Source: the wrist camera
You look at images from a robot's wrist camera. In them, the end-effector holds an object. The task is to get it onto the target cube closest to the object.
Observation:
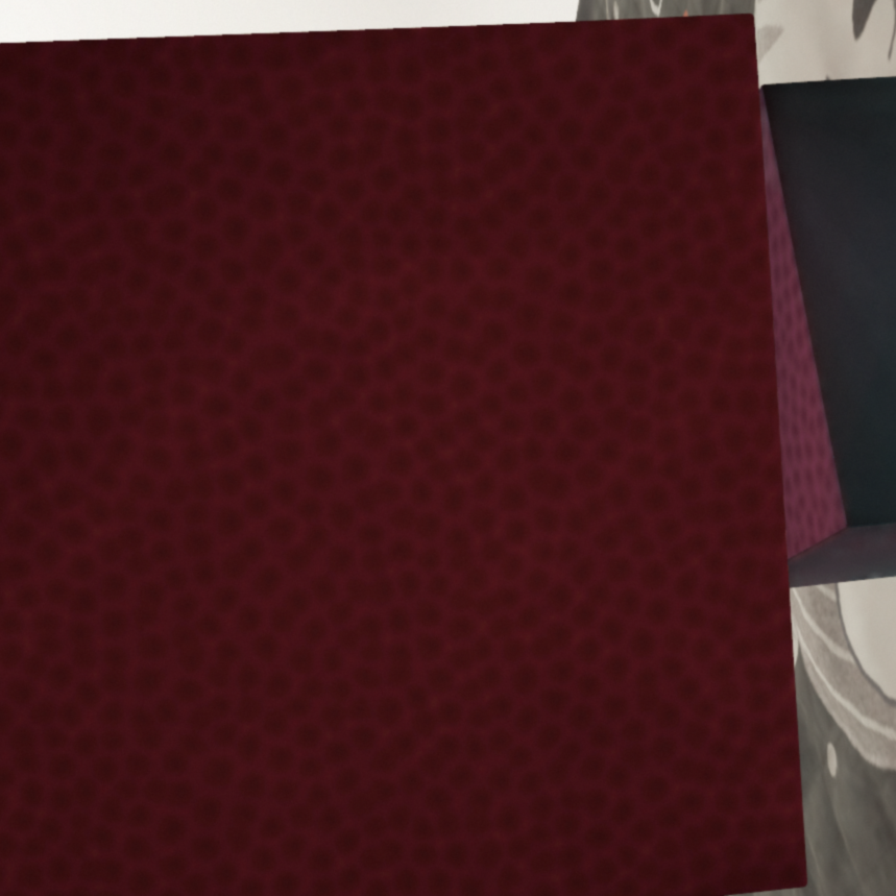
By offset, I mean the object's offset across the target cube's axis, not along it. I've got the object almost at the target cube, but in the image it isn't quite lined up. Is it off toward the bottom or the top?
bottom
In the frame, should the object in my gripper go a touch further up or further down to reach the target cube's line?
up
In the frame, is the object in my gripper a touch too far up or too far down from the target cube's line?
down
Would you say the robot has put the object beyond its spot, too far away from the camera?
Yes
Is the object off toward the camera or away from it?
away
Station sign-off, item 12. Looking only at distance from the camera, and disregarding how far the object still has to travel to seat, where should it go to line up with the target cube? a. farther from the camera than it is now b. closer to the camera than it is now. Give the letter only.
b
